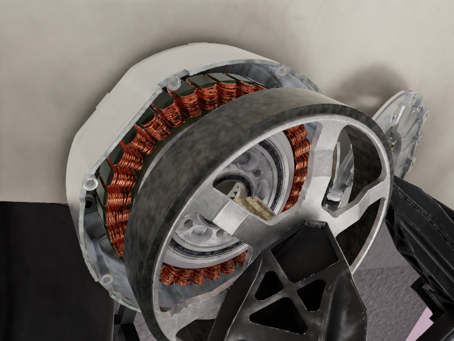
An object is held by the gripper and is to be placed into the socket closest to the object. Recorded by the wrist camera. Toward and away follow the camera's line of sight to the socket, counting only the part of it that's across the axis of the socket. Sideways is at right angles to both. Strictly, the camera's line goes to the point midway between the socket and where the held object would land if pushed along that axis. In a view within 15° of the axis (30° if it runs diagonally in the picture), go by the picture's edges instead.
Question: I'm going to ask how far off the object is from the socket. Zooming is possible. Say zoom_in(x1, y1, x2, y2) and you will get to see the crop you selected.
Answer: zoom_in(190, 150, 310, 270)
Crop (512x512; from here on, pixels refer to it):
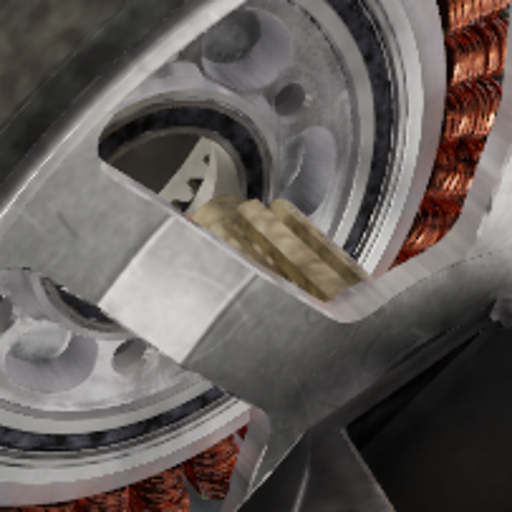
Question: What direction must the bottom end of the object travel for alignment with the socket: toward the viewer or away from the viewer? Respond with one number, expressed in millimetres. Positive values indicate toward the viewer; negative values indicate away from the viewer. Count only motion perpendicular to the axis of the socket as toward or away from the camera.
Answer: 3.3
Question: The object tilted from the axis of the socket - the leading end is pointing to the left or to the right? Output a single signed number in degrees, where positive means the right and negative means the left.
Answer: 0
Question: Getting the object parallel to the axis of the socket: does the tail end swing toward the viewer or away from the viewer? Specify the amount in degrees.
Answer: 1 degree toward
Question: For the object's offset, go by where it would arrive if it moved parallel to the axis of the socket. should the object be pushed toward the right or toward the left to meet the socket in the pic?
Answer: toward the left
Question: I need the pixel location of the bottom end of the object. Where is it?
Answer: (218, 226)
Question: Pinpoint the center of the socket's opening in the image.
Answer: (159, 218)
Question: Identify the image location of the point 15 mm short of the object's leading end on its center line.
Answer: (325, 332)
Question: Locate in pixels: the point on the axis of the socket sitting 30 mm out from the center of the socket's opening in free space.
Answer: (380, 452)
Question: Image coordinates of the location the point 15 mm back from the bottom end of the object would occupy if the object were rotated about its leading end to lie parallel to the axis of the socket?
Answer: (323, 331)
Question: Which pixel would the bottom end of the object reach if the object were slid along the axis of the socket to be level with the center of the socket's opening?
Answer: (205, 213)
